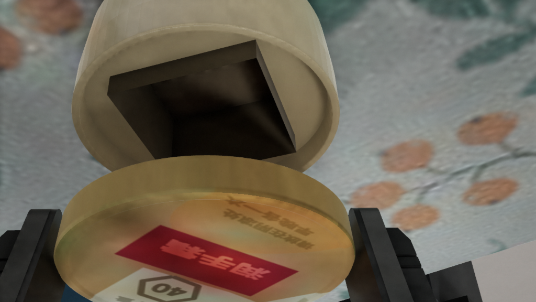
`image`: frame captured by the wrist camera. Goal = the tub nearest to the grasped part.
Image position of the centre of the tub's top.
(208, 126)
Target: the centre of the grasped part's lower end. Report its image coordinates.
(208, 235)
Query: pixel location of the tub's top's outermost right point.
(339, 128)
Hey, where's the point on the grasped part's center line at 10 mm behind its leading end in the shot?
(207, 271)
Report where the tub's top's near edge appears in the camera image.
(209, 22)
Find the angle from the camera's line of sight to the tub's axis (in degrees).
50.1
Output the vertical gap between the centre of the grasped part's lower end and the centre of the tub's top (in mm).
20.8
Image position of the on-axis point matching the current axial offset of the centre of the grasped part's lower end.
(207, 193)
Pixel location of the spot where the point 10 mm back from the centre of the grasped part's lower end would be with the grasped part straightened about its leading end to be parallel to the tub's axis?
(207, 270)
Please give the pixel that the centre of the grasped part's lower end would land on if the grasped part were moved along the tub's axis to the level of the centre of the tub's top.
(209, 171)
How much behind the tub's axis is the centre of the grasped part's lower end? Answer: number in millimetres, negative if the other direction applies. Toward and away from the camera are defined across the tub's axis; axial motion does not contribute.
+19.8
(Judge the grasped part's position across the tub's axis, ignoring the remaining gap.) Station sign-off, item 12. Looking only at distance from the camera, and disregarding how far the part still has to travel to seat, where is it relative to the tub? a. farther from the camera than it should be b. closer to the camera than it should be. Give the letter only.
a
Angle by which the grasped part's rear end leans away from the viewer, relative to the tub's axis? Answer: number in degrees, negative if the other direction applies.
+1.9
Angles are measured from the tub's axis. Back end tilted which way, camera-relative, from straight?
Away from the camera.
